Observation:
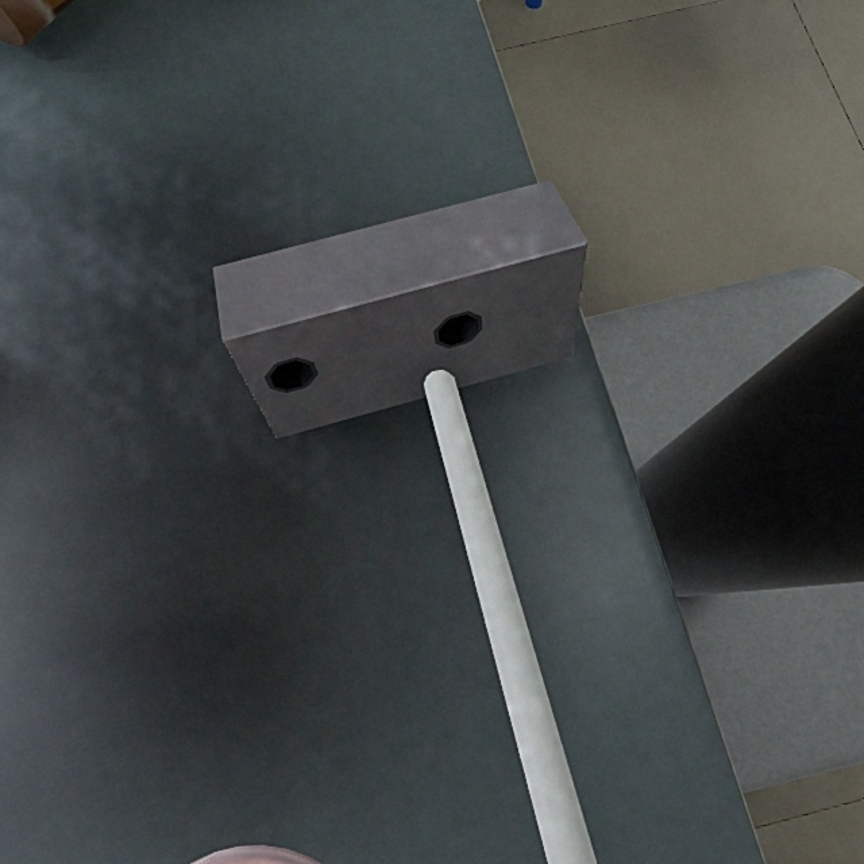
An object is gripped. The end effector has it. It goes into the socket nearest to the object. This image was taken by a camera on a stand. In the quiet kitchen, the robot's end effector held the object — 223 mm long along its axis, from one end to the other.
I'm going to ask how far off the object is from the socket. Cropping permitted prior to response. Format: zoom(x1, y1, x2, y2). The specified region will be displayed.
zoom(280, 280, 530, 530)
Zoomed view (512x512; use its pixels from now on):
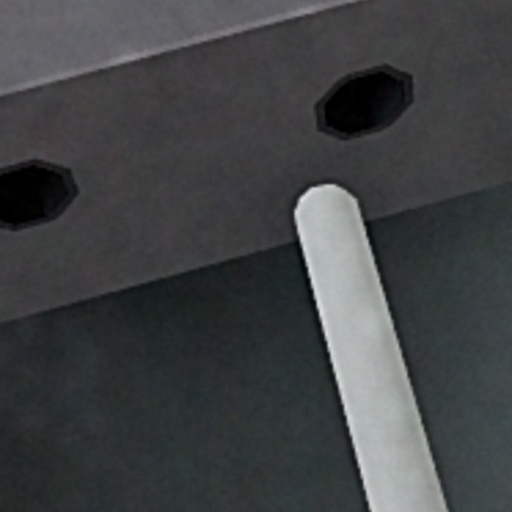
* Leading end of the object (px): (318, 193)
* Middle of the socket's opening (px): (364, 103)
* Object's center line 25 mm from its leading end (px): (398, 409)
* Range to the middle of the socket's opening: 14.2 cm
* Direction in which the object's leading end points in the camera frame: [-0.27, -0.79, 0.55]
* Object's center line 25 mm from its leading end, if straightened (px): (395, 412)
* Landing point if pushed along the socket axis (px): (287, 103)
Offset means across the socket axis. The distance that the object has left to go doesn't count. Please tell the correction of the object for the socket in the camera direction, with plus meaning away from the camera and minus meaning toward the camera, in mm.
+4.3 mm
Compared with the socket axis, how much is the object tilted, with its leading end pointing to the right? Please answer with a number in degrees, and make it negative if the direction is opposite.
-0.6
